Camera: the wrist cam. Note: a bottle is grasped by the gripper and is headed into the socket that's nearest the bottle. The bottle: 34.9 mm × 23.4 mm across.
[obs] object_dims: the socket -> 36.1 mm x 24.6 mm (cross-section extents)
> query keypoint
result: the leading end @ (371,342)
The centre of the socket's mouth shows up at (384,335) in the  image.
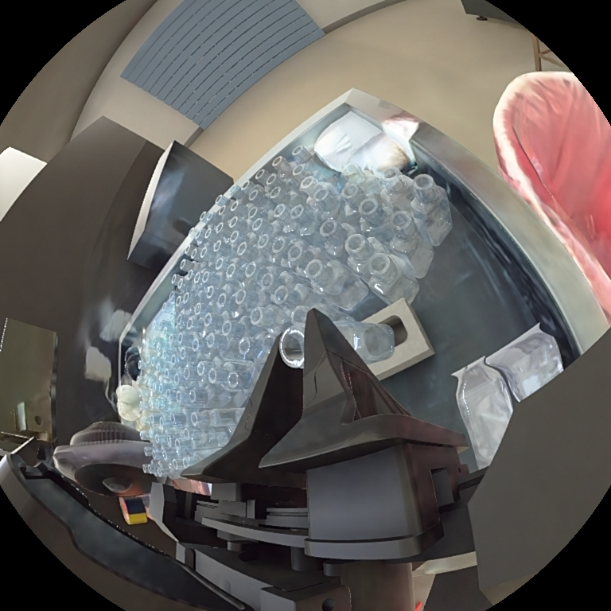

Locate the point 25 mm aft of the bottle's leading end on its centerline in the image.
(355,343)
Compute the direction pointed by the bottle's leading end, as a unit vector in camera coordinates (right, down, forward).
[0.63, 0.10, 0.77]
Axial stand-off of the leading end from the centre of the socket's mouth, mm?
Unclear from this far: about 15 to 36 mm. A closer look would help.
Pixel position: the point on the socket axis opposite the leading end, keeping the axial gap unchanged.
(372,329)
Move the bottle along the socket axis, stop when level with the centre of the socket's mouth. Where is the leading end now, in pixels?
(384,346)
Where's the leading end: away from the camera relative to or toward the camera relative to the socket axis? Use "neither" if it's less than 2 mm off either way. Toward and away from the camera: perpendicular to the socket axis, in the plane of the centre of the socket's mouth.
Toward
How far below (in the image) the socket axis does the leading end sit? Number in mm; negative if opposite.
8.3
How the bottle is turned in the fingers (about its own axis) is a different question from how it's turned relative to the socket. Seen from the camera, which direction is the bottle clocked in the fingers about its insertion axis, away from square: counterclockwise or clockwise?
clockwise
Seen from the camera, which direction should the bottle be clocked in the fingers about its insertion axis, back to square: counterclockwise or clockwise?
counterclockwise
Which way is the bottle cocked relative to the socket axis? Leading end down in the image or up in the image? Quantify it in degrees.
Up, 9°
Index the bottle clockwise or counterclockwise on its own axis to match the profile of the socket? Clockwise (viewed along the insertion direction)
Counterclockwise
